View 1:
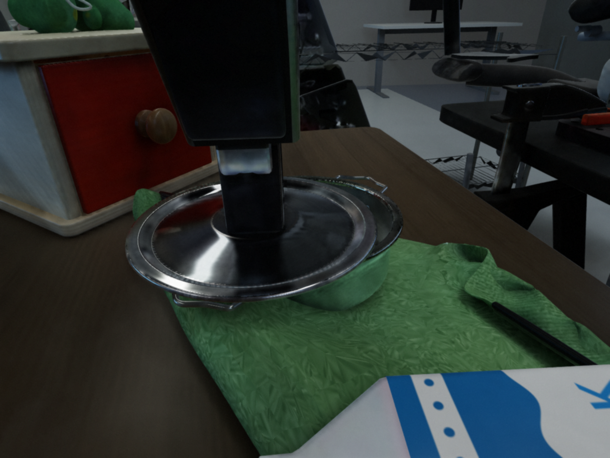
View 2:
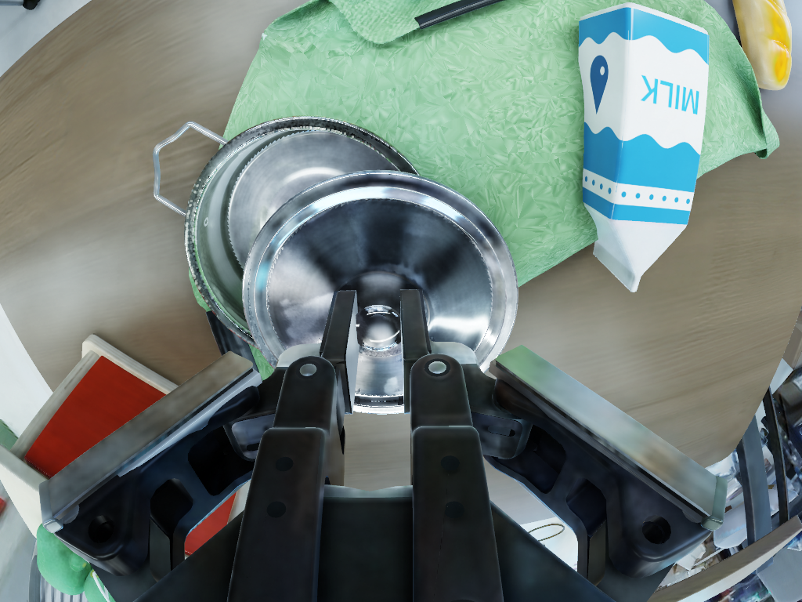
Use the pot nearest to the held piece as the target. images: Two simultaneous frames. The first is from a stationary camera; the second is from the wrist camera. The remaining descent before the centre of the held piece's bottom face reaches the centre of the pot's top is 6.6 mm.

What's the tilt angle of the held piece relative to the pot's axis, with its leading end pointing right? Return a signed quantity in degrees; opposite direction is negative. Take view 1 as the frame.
0
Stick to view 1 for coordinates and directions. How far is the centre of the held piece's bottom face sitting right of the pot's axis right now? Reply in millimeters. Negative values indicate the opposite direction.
-19.7
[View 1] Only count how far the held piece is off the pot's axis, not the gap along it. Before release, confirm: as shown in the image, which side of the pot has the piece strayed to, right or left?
Left
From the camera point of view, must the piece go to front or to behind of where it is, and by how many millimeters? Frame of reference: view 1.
To behind, 24.9 mm
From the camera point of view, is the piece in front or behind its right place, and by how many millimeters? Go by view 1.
In front, 24.9 mm
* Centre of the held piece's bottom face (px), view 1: (255,226)
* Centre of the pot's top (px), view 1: (299,212)
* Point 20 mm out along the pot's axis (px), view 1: (298,172)
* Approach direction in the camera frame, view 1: [0.02, 0.88, 0.48]
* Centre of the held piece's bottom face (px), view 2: (379,311)
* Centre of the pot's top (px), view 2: (305,256)
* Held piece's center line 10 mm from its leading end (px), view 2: (378,326)
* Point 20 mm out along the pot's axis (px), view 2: (292,282)
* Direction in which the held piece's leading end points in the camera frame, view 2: [-0.02, -0.49, 0.87]
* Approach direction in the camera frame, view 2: [-0.01, -0.50, 0.87]
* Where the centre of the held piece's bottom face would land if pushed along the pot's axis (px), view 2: (379,301)
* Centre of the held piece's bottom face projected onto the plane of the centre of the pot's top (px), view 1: (256,240)
